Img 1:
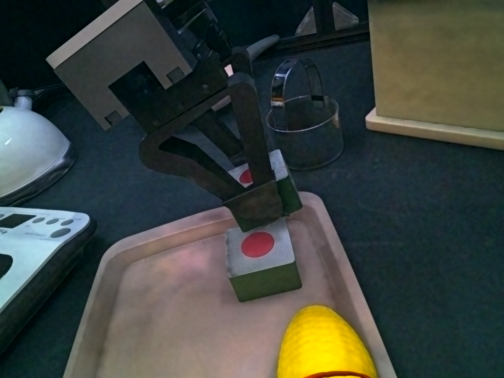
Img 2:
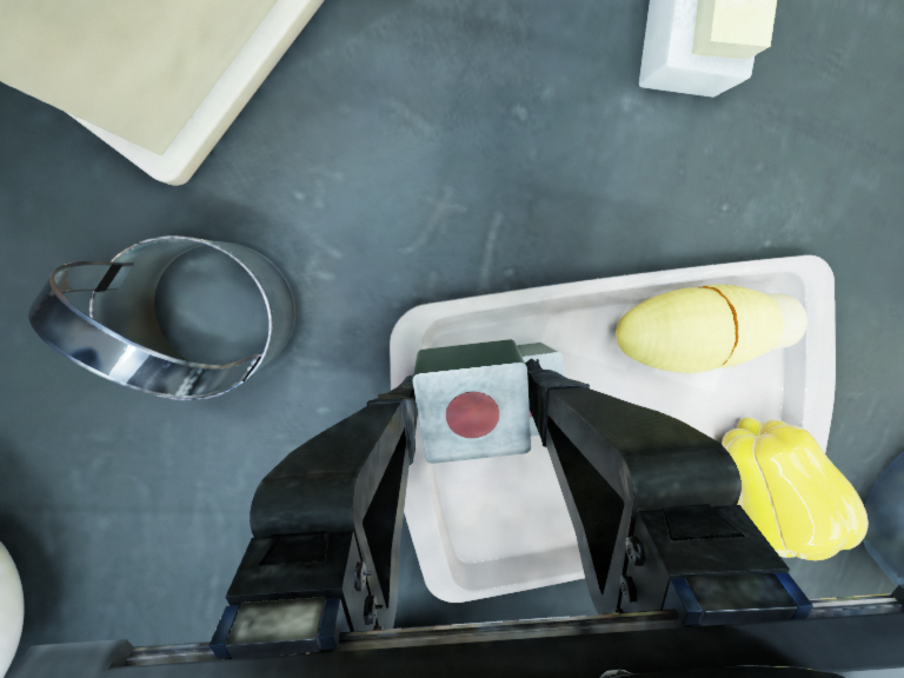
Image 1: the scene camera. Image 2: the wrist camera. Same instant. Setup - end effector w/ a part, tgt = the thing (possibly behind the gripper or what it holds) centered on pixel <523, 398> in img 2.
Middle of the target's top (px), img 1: (257, 243)
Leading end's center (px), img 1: (269, 204)
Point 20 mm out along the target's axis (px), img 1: (247, 216)
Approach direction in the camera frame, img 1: [0.25, 0.77, 0.58]
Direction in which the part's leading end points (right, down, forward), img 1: [0.42, 0.79, 0.44]
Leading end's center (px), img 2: (470, 385)
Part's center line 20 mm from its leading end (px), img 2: (473, 413)
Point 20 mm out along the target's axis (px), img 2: (540, 416)
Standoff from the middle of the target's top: 6.0 mm
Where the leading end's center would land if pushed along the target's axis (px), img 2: (467, 381)
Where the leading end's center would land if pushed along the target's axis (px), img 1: (271, 212)

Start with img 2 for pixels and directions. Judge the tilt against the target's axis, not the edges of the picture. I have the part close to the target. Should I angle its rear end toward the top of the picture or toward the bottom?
Top

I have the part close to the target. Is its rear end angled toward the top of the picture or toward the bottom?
Bottom

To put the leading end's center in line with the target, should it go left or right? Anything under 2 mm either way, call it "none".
Right

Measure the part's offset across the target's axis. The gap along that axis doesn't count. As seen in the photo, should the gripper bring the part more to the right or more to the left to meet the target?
It should bring it more to the right.

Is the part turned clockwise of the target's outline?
No.

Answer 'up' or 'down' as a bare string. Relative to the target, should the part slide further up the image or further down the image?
down

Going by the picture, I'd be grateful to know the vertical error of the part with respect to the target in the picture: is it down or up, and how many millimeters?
Up, 8.6 mm

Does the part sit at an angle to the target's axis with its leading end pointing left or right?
Right

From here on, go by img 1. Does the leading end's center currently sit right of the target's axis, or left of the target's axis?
Right

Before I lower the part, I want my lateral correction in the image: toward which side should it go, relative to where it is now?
The left.

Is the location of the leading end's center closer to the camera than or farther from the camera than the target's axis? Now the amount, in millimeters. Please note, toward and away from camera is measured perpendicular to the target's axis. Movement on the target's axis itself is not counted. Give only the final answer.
Farther, 21.6 mm

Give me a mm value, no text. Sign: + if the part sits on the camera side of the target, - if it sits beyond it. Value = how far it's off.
-21.6

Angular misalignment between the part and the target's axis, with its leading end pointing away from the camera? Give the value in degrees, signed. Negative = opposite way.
-9

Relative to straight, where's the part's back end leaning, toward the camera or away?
It's leaning away from the camera.
